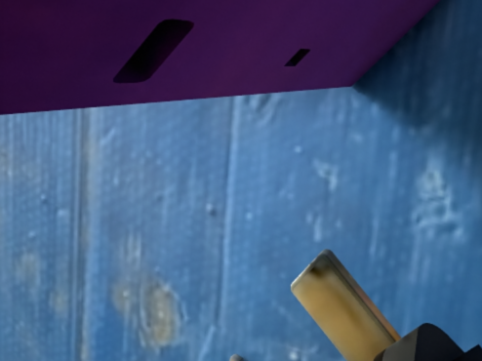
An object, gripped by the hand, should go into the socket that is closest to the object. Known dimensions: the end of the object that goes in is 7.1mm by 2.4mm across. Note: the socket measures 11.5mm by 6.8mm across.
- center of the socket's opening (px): [154, 52]
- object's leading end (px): [305, 264]
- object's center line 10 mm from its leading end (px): [356, 327]
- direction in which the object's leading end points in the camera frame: [-0.63, -0.78, 0.02]
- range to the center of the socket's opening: 8.1 cm
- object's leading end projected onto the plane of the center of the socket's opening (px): [147, 65]
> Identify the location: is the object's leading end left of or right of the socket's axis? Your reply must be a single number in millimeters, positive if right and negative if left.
-2
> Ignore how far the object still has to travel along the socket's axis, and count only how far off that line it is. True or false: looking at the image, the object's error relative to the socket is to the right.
False
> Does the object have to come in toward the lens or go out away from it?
in
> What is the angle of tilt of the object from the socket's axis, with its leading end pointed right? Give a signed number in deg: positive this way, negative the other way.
0
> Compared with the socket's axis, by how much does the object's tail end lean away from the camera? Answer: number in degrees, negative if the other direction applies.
5
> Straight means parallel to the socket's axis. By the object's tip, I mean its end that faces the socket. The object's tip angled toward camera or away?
toward
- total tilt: 5 degrees
